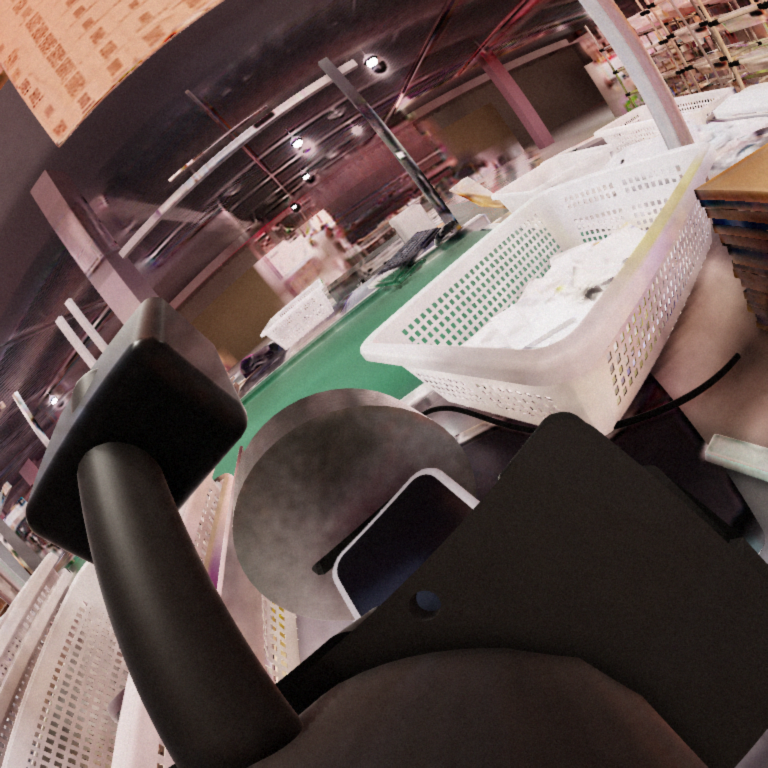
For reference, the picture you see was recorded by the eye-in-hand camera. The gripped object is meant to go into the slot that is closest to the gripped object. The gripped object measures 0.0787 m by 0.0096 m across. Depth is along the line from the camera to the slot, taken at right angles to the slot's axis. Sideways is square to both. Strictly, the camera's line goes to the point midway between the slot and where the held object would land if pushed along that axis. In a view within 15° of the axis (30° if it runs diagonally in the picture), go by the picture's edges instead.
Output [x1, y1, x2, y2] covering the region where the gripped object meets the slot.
[260, 350, 500, 590]
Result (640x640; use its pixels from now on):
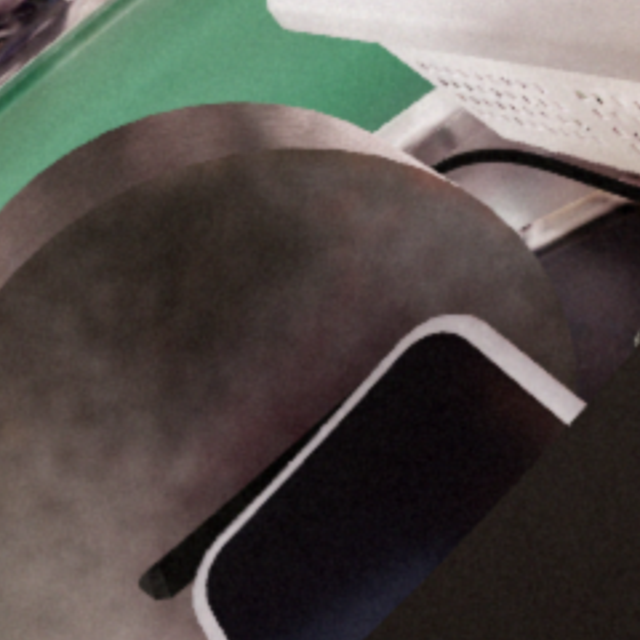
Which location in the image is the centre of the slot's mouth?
(279, 482)
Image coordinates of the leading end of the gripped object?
(317, 448)
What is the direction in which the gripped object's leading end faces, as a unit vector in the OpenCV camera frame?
[-0.45, -0.29, 0.84]
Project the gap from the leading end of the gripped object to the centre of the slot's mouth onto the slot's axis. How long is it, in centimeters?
1.80 cm
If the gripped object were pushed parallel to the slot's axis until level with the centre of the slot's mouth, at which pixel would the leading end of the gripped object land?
(290, 406)
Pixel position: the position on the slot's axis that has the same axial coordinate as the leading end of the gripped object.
(305, 527)
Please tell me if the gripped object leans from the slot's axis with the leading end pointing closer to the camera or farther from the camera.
closer
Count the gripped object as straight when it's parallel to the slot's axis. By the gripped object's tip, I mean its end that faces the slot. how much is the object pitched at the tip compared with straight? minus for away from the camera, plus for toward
+9°
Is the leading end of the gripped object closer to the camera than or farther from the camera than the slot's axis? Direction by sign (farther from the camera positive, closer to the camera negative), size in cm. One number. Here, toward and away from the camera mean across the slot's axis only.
-1.58
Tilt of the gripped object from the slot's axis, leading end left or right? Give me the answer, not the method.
left
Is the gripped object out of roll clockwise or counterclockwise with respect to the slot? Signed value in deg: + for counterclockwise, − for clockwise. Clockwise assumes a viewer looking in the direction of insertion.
6
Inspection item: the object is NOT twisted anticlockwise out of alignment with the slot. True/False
False
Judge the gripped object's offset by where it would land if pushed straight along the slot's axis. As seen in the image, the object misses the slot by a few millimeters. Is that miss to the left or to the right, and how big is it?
To the right, 10.3 mm
